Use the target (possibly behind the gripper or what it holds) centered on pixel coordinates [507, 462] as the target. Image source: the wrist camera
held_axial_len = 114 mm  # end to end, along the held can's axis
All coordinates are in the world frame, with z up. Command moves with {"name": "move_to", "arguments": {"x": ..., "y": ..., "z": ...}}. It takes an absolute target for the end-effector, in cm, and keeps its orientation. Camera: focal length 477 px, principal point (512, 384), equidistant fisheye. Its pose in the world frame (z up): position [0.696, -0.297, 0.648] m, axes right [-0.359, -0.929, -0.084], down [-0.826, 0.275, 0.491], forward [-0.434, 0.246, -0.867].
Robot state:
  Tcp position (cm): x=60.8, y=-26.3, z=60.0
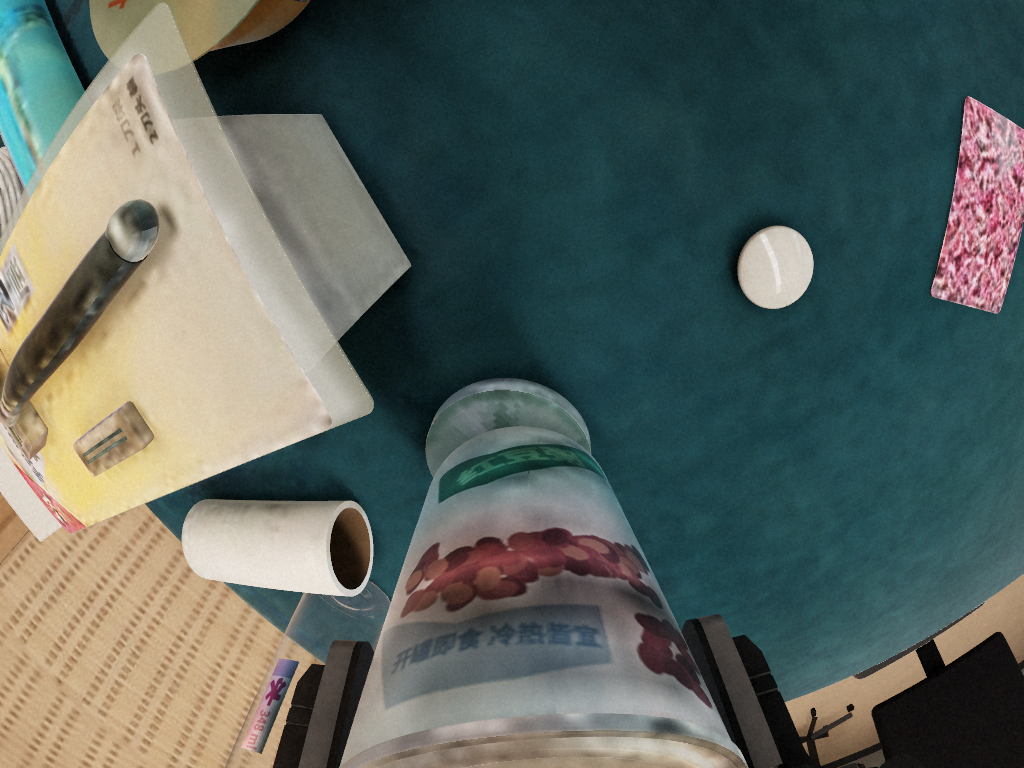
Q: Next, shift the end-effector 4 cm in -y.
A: {"name": "move_to", "arguments": {"x": 60.8, "y": -30.3, "z": 60.0}}
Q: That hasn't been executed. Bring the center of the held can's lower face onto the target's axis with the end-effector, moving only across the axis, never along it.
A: {"name": "move_to", "arguments": {"x": 61.0, "y": -25.6, "z": 60.0}}
